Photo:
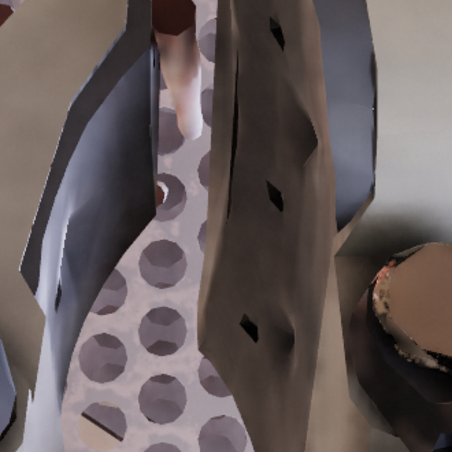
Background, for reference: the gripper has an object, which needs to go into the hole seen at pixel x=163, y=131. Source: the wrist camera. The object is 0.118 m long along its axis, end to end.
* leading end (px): (191, 129)
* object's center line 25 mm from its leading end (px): (189, 115)
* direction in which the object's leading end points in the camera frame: [0.01, 0.18, 0.98]
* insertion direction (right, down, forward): [-0.02, 0.11, 0.99]
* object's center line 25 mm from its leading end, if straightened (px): (194, 128)
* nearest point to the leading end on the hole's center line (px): (162, 130)
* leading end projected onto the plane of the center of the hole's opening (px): (189, 130)
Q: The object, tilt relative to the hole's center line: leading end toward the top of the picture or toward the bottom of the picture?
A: down
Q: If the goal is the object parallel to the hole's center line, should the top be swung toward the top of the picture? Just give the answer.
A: no
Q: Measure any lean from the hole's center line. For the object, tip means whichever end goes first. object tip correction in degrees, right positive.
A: -2
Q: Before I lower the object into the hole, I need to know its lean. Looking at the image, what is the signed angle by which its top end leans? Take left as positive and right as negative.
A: 2°
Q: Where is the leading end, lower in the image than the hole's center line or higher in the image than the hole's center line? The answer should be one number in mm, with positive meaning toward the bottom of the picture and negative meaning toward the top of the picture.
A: -0.2
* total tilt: 4°
